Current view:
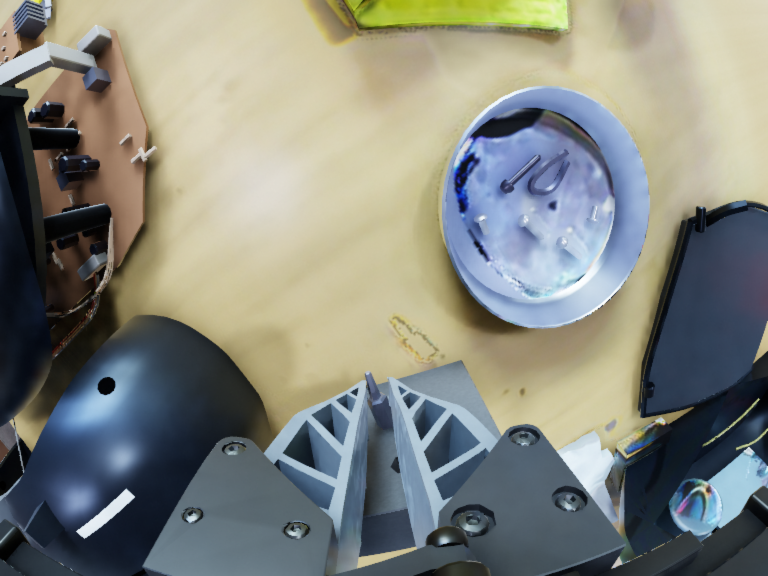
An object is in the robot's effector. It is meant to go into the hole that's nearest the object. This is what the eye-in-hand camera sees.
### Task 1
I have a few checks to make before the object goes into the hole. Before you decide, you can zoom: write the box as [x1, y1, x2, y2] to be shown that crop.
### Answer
[320, 320, 470, 470]
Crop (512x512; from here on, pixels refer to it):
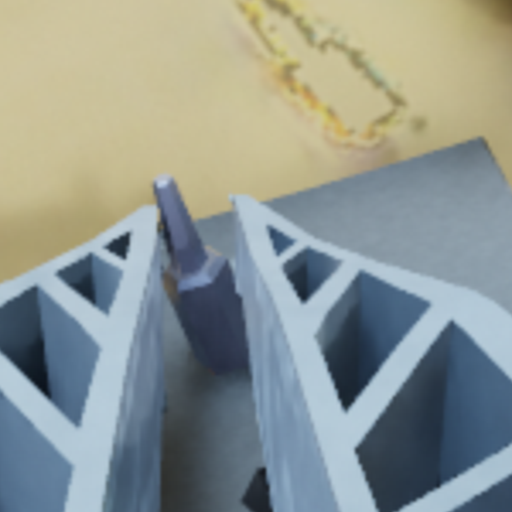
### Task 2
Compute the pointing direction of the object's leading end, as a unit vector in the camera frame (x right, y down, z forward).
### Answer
[0.30, 0.89, 0.33]
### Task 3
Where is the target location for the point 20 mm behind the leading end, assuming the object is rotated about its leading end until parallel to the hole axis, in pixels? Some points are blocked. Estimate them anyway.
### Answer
x=176, y=212
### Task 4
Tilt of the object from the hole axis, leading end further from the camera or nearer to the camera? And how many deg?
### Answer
further, 0.4°
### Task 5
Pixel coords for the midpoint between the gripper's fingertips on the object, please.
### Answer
x=200, y=273
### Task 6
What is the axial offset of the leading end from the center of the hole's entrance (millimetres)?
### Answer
0.7 mm
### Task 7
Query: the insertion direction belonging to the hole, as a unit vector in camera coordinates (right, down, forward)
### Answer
[0.27, 0.91, 0.32]
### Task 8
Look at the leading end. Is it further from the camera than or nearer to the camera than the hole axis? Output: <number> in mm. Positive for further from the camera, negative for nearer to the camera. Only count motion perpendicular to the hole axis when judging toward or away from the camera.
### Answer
+20.8
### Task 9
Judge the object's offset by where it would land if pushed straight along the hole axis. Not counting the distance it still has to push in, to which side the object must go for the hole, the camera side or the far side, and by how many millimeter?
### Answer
To the camera side, 20.8 mm.
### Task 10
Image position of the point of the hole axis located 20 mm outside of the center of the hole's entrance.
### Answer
x=224, y=342
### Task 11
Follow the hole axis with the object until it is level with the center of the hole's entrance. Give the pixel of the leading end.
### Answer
x=232, y=360
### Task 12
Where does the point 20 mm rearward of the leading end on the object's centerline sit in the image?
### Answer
x=171, y=215
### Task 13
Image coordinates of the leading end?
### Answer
x=231, y=356
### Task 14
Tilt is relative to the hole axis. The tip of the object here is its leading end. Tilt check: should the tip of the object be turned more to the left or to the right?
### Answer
left
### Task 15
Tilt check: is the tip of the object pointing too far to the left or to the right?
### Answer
right
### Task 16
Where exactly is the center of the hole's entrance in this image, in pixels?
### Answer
x=282, y=490
